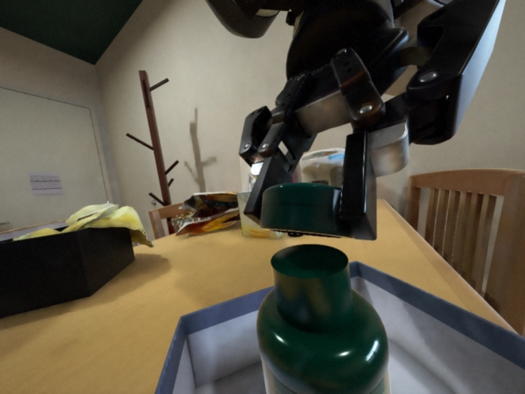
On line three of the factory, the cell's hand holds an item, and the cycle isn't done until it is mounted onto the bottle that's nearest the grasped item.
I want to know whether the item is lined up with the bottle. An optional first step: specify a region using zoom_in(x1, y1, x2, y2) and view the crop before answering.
zoom_in(220, 180, 360, 320)
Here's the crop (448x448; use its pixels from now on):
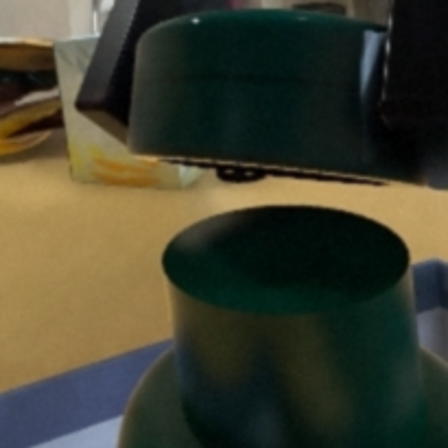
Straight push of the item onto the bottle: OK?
No. Swing the item's rear end 10° to the left and 19° nearer to the camera, pivoting on its lower end. Move the item 5 mm nearer to the camera. Then push it straight on.
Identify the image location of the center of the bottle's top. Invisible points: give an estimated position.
(278, 248)
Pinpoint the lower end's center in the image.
(267, 172)
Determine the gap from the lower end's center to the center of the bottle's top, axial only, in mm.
9
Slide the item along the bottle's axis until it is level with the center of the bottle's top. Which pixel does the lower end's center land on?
(274, 233)
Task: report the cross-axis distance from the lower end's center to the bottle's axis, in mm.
5
